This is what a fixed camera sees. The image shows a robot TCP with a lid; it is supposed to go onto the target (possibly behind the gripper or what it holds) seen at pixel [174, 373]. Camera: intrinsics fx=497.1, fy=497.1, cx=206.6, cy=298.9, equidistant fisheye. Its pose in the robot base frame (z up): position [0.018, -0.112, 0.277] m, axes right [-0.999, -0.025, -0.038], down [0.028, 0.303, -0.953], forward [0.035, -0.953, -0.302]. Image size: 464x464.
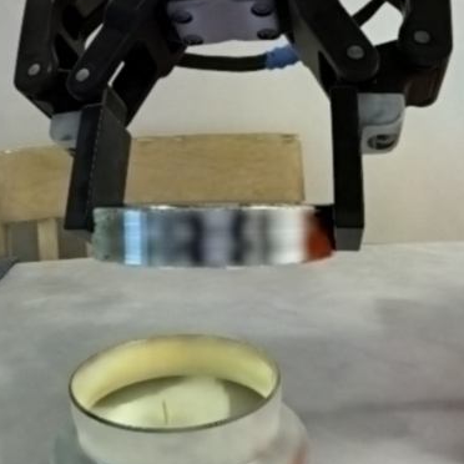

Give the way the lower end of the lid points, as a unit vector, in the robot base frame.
[0.02, 0.09, -1.00]

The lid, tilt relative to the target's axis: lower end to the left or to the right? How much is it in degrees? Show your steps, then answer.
Lower end at (213, 251)
10 mm back along its center line: (213, 213)
If it were straight, that would be at (212, 213)
The difference has a component of 1.0 px to the right
At about 3.84 px/mm, that's 1.0 / 3.84 = 0.3 mm
Its top leans asin(0.3 / 10) = 2° that way, so its lower end points to the left
Answer: left, 2°

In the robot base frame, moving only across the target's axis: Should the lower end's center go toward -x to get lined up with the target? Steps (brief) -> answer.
Move to the right ≈ -12.3 mm, along [-1.00, -0.07, 0.00]
Move further from the camera ≈ -4.0 mm, along [0.07, -1.00, 0.00]
x: -12.3 × -1.0 + -4.0 × 0.07 = 12.0 mm
Answer: no

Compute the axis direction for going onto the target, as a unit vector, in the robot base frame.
[0.00, 0.00, -1.00]

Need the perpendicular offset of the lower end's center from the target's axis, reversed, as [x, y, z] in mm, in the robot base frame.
[12.0, 4.9, 0.0]

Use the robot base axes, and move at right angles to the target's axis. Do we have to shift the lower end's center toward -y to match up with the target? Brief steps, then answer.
Move to the right ≈ -12.3 mm, along [-1.00, -0.07, 0.00]
Move further from the camera ≈ -4.0 mm, along [0.07, -1.00, 0.00]
y: -12.3 × -0.07 + -4.0 × -1.0 = 4.9 mm
Answer: no

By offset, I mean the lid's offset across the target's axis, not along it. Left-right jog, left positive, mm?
12.3 mm

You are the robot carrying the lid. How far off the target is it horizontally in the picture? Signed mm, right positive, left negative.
+12.3 mm

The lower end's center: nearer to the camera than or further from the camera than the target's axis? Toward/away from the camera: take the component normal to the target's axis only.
further

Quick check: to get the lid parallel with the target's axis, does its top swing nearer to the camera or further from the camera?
nearer
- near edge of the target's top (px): (172, 431)
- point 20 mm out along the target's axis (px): (169, 305)
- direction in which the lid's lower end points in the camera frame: [0.02, 0.98, 0.21]
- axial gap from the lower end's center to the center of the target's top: 33.0 mm
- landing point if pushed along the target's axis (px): (217, 365)
